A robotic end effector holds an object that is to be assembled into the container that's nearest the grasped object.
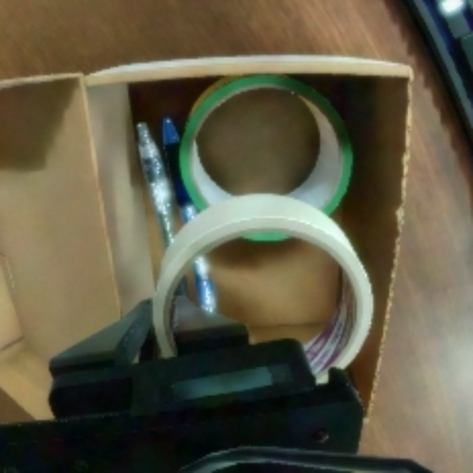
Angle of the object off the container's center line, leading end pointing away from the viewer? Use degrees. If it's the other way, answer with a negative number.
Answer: -2
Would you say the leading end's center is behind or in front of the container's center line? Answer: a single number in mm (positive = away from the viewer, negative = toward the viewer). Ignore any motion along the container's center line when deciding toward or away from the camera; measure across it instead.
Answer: 2
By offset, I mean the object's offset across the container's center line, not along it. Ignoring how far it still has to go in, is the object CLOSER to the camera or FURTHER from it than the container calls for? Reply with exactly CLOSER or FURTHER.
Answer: FURTHER
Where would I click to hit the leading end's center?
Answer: (259, 290)
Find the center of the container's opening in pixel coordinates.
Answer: (256, 277)
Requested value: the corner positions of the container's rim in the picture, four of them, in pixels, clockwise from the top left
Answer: (84, 87), (407, 75), (366, 415), (142, 423)
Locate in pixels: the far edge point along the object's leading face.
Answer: (271, 366)
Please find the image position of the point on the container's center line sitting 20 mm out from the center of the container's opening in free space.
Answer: (260, 298)
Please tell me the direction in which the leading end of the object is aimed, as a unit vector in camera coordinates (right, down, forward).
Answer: [0.07, -0.60, 0.80]
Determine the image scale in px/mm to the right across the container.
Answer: 2.2
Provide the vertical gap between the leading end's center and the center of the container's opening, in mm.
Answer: 9
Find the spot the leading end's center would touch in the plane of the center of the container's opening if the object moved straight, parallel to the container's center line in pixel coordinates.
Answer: (257, 280)
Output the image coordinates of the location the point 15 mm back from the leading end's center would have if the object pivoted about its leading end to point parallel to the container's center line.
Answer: (262, 307)
